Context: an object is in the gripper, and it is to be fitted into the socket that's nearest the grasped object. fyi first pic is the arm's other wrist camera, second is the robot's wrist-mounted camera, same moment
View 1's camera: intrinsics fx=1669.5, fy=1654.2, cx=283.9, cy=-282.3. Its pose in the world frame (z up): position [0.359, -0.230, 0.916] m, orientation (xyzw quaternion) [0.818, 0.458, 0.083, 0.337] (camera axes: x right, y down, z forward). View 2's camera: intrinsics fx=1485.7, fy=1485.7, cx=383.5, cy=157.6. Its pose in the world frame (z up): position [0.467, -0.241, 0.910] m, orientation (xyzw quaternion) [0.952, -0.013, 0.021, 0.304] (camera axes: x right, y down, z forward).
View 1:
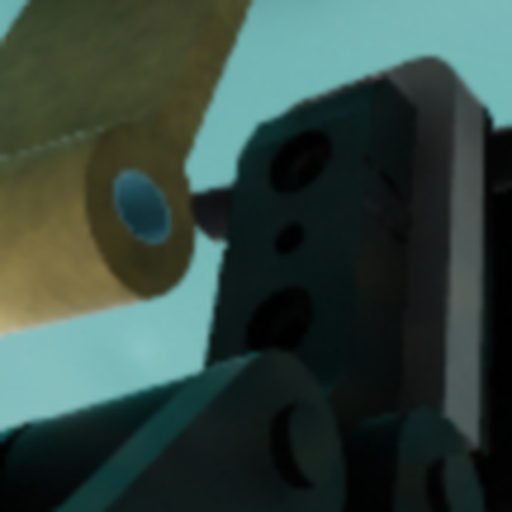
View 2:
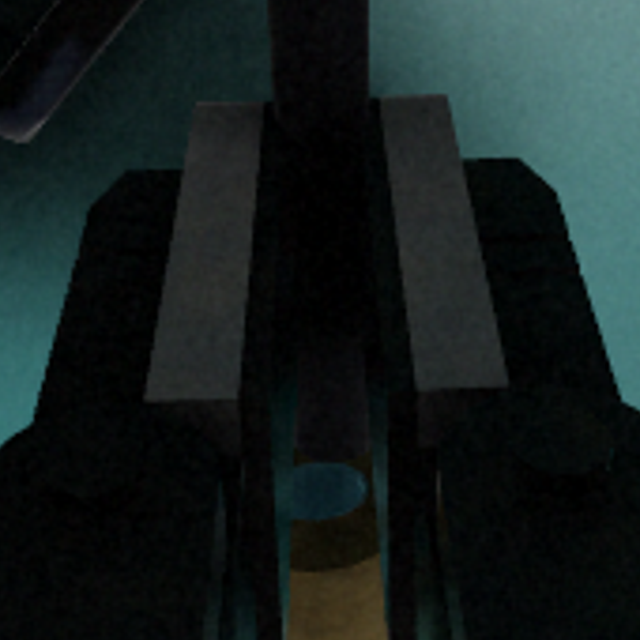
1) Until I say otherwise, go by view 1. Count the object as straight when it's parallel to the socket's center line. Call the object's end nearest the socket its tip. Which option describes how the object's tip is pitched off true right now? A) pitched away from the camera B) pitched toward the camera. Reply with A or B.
A

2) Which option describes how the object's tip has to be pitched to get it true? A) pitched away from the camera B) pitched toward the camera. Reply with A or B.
B
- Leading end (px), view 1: (210, 217)
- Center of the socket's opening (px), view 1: (142, 207)
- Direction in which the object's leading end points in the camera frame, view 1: [-0.80, 0.31, 0.51]
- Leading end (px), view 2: (333, 442)
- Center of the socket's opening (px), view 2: (317, 490)
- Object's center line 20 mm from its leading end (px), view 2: (327, 271)
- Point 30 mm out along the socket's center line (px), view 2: (302, 229)
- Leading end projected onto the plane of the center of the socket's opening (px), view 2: (336, 508)
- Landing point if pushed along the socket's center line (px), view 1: (147, 233)
